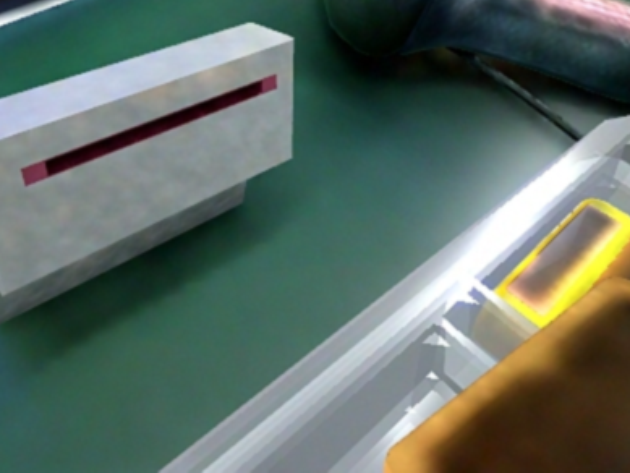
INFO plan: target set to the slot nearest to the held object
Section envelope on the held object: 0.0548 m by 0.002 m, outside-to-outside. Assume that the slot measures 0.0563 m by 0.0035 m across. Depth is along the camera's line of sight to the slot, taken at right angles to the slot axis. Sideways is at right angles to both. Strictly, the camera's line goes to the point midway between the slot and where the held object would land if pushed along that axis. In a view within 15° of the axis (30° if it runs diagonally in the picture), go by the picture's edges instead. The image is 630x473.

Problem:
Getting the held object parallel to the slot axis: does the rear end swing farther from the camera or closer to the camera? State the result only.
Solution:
Farther

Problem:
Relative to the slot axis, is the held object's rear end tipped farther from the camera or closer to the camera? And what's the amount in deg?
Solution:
4° closer

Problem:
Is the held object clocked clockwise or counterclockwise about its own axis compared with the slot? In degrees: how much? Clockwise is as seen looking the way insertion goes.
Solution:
7° clockwise

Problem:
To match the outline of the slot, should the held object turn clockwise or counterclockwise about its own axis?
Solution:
Counterclockwise

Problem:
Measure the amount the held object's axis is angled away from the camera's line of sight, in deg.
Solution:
73

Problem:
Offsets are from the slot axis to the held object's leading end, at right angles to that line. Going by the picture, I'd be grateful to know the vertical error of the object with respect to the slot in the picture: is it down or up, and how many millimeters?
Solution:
Down, 0.7 mm

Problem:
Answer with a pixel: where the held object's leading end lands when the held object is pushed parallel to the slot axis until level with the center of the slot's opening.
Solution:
[165, 126]

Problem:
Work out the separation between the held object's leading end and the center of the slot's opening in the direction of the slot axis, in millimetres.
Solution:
82.5

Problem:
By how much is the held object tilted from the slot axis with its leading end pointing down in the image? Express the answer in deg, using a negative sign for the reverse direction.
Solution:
4

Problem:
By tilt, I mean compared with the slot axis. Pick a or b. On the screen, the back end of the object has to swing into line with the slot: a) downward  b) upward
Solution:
a

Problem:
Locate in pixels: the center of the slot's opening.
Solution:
[165, 123]

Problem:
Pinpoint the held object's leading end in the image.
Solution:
[516, 353]
